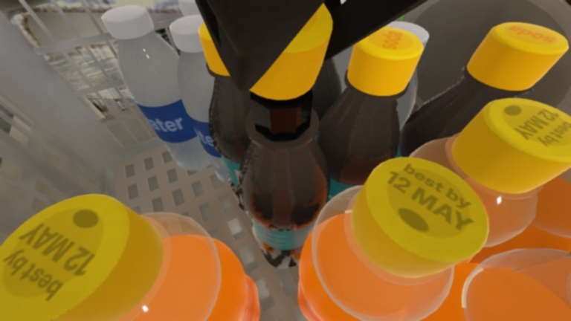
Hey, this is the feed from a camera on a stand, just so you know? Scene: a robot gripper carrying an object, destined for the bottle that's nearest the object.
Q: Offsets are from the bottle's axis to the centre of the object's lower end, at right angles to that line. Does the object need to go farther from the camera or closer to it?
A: Closer to the camera, by 3.2 mm.
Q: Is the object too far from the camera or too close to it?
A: Too far from the camera, by 3.2 mm.
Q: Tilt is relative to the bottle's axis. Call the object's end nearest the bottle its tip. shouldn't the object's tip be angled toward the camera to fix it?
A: yes
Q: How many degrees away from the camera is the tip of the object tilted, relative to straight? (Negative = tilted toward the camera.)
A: 13°
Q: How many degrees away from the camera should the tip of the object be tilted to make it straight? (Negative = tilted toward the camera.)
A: -13°
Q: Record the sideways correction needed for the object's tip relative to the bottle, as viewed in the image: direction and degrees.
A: Right, 7°
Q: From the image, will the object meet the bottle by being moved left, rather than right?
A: No
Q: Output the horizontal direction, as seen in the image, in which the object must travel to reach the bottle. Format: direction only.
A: right
